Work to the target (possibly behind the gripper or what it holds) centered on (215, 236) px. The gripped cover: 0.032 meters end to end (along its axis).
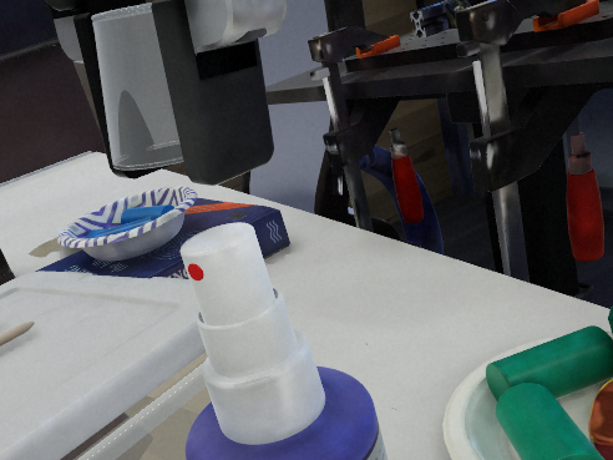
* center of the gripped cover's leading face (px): (168,154)
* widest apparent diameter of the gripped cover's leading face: 112 px
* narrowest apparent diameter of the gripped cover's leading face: 19 px
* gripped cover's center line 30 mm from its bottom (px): (136,15)
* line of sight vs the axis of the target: 73°
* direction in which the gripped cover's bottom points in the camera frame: [0.17, 0.90, 0.40]
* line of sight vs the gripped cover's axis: 80°
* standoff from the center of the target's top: 18.7 mm
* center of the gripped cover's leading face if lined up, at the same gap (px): (189,157)
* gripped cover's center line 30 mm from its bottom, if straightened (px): (121,19)
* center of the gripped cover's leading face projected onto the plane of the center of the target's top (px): (193,228)
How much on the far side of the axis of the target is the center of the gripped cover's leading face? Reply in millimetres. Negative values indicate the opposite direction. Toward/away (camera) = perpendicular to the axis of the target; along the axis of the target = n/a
+12.0
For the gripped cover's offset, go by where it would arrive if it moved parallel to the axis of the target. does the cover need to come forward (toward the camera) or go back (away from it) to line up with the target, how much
forward, 12.0 mm
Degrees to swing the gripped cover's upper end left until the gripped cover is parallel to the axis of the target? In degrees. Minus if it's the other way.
+6
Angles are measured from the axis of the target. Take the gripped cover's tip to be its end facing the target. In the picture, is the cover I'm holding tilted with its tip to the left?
Yes
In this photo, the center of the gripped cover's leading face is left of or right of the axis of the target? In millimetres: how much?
left, 4.3 mm
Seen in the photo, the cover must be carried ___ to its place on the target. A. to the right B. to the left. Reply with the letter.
A
